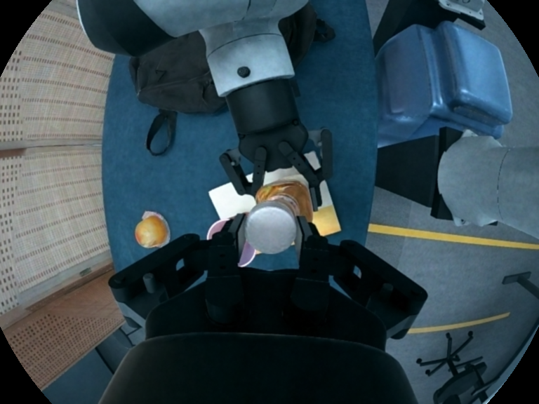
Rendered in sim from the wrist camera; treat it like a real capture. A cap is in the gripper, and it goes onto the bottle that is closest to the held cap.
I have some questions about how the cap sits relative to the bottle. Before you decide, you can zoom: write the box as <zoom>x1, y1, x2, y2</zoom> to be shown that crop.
<zoom>220, 170, 320, 270</zoom>
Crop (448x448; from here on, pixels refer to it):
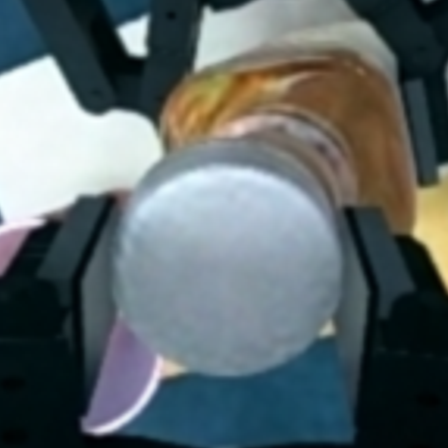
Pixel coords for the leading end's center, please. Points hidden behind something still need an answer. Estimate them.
(228, 238)
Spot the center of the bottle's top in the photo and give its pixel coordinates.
(260, 215)
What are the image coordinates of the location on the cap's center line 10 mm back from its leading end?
(227, 261)
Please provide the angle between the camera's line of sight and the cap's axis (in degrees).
22
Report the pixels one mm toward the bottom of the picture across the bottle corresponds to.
4.7
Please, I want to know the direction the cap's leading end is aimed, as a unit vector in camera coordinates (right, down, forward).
[0.02, -0.28, 0.96]
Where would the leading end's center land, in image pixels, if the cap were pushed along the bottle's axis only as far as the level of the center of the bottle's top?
(251, 207)
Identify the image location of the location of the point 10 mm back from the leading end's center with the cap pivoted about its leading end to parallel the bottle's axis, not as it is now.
(216, 255)
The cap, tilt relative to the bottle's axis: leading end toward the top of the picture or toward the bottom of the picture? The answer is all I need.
Up
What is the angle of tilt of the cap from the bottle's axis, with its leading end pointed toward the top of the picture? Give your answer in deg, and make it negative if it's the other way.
6
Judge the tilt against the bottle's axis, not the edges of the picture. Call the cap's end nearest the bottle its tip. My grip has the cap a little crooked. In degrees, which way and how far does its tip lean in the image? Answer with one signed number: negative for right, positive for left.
11°
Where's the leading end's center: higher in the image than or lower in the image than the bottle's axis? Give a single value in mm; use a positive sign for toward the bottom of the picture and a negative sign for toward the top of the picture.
-2
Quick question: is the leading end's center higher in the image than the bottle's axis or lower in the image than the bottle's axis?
Higher
